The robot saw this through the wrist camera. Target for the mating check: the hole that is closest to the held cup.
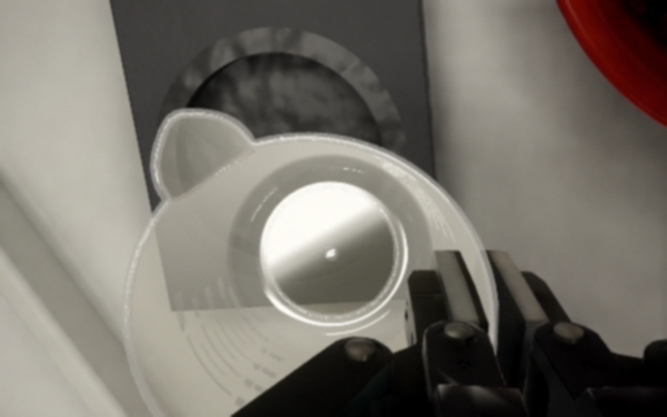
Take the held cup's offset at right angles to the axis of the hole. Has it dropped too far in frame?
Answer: Yes
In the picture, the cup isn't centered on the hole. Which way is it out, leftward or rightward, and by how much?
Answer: Rightward, 19.6 mm
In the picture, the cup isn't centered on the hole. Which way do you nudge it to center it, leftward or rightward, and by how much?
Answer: Leftward, 19.6 mm
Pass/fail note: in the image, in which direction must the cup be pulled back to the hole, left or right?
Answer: Left
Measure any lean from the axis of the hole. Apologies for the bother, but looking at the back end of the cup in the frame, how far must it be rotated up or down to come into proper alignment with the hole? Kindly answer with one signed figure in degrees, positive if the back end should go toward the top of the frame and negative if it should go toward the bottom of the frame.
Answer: -10°
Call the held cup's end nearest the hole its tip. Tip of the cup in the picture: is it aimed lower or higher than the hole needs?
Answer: lower
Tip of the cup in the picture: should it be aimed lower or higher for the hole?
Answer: higher
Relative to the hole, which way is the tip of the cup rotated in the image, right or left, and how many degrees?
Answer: Left, 5 degrees
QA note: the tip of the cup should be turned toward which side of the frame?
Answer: Right
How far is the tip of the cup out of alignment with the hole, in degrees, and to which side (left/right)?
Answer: 5 degrees, left
